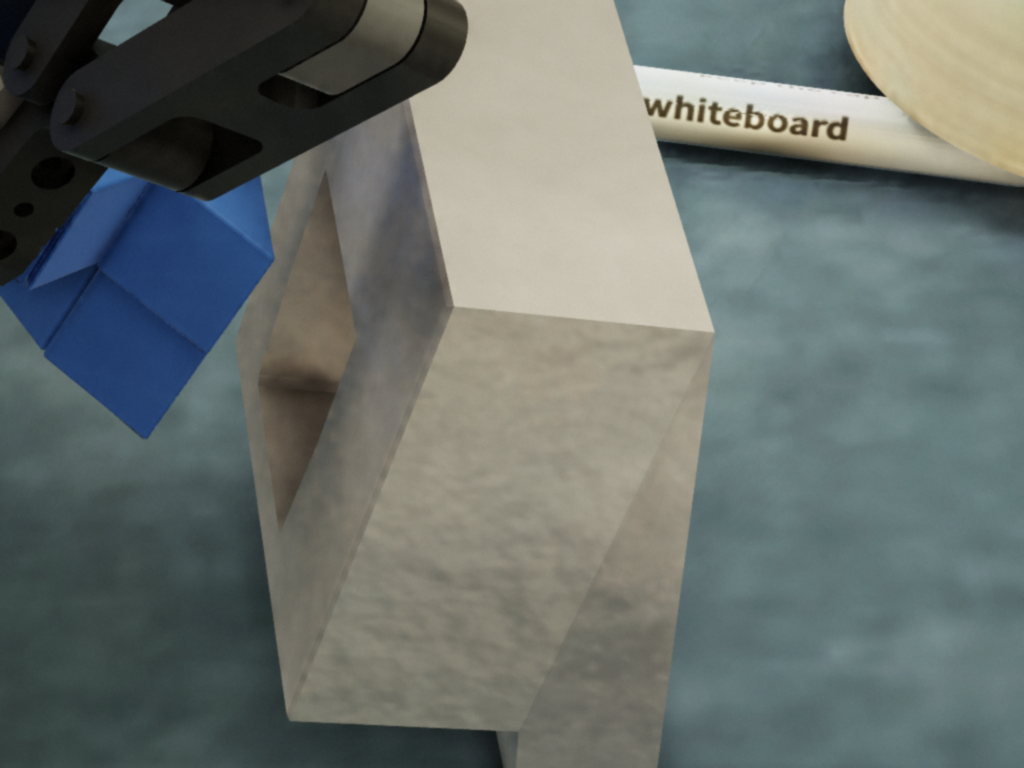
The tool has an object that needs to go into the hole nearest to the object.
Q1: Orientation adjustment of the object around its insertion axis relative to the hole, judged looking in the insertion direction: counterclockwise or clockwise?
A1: clockwise
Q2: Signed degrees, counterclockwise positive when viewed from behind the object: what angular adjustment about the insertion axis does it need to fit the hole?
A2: -2
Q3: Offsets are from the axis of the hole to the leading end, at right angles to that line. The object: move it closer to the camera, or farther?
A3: Closer
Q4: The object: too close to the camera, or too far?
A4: Too far
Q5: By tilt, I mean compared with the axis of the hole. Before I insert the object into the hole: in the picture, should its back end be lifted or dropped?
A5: Dropped
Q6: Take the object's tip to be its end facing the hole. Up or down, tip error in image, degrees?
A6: Down 11°
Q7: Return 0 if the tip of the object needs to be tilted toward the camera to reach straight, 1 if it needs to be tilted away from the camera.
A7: 0
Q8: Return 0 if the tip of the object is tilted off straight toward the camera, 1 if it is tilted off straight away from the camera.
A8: 1
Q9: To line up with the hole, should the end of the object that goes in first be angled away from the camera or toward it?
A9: toward
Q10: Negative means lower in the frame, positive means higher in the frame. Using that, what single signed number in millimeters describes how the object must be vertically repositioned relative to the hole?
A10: -10.4 mm
